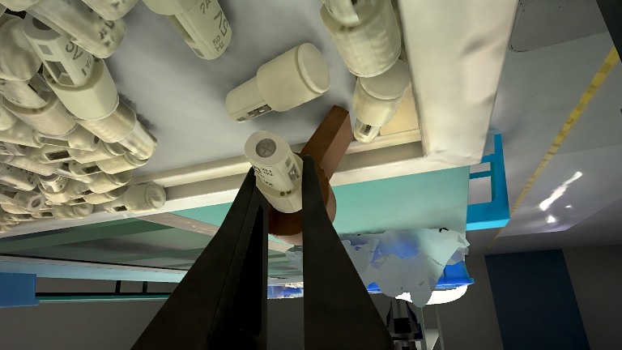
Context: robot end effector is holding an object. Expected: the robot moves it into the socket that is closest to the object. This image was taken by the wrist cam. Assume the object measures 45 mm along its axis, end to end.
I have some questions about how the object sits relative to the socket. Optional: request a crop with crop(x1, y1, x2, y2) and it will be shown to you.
crop(230, 120, 370, 260)
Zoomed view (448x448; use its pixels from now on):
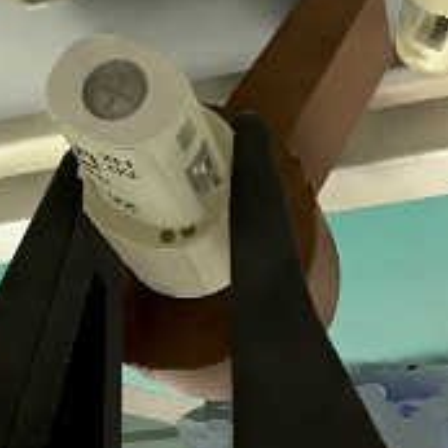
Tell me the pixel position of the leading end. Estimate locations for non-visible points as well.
(191, 231)
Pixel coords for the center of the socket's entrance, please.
(178, 230)
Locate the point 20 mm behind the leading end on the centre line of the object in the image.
(163, 179)
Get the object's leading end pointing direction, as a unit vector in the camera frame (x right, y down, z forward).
[0.11, 0.36, 0.93]
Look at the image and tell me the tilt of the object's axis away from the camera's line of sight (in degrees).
20.7
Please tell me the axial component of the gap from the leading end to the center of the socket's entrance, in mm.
10.7
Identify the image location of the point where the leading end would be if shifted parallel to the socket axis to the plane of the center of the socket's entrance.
(208, 252)
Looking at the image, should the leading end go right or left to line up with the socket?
Left
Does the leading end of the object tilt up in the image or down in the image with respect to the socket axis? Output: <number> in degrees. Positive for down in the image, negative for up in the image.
1.8
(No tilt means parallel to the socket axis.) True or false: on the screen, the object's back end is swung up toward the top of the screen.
True
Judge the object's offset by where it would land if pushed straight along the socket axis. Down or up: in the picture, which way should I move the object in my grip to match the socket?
up
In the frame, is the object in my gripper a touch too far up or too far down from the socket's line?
down
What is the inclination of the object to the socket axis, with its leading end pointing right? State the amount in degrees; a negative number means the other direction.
-3.7
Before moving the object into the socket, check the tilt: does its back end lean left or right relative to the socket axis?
Right
